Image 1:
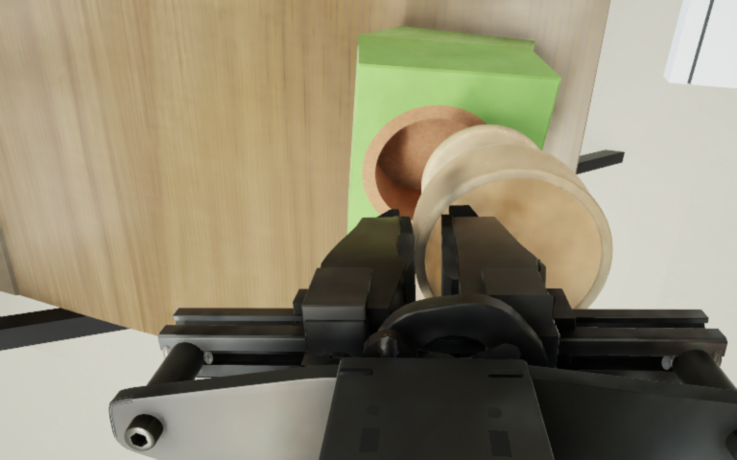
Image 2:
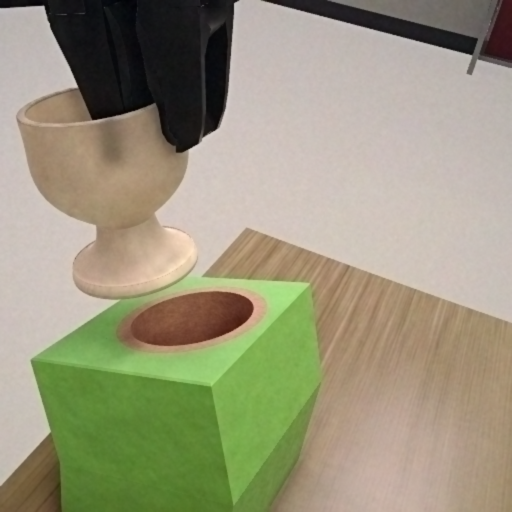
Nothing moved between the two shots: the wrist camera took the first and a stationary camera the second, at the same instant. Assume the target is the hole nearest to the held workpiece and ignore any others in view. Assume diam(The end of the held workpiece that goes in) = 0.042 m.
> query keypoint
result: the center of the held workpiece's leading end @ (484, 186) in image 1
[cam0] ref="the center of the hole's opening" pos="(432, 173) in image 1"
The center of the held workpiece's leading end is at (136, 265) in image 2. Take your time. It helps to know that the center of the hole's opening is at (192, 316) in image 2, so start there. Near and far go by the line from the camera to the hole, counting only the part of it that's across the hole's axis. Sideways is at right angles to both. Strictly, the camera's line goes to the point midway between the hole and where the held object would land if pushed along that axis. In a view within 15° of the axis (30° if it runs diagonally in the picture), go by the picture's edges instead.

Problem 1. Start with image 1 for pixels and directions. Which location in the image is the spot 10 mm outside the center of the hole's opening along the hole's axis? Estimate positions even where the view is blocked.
(436, 185)

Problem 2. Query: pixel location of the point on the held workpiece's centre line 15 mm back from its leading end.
(489, 201)

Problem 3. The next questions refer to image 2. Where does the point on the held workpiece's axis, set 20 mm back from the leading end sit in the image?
(124, 211)

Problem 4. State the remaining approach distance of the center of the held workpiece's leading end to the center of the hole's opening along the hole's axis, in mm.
21.0 mm

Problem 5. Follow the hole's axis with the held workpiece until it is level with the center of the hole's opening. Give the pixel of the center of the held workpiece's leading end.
(148, 321)

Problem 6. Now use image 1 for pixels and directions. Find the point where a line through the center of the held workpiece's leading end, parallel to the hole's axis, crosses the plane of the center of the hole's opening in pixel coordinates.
(472, 159)

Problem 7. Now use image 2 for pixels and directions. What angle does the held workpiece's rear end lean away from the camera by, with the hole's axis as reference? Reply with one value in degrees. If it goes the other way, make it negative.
-10

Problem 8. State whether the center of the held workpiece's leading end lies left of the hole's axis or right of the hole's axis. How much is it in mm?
15.0 mm left

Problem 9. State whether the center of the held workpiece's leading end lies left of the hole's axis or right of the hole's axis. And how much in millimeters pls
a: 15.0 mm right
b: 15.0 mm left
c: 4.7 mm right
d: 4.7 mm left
b

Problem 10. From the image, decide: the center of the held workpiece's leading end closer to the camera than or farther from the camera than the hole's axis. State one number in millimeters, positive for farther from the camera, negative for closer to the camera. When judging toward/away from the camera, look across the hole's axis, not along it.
3.6

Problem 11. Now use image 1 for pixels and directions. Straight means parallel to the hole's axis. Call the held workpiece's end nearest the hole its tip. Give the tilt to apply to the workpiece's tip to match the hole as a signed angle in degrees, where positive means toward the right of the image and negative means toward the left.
-2°
